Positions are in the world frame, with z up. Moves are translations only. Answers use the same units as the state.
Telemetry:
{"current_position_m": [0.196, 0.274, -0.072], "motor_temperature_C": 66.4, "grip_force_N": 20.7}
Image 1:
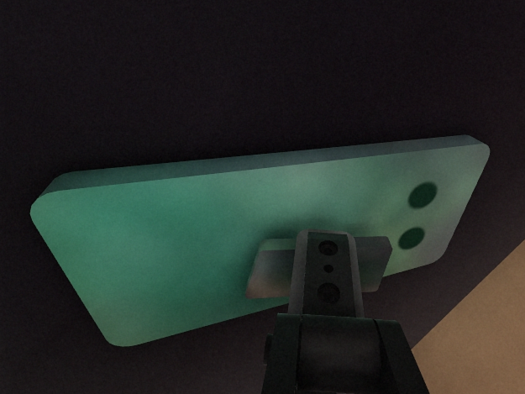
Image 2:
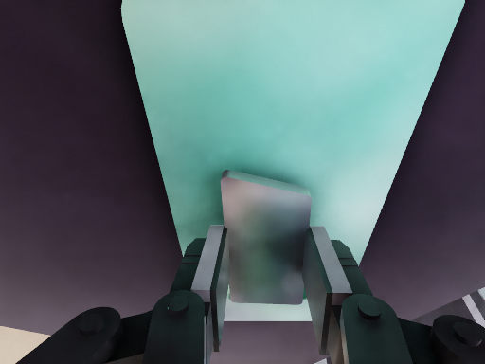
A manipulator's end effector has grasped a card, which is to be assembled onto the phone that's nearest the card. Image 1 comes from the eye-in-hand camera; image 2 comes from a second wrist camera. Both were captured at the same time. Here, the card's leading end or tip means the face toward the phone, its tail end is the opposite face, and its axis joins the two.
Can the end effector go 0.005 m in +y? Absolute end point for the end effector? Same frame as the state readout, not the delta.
[0.196, 0.279, -0.072]
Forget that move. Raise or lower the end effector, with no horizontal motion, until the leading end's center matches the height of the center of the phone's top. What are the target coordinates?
[0.196, 0.274, -0.080]
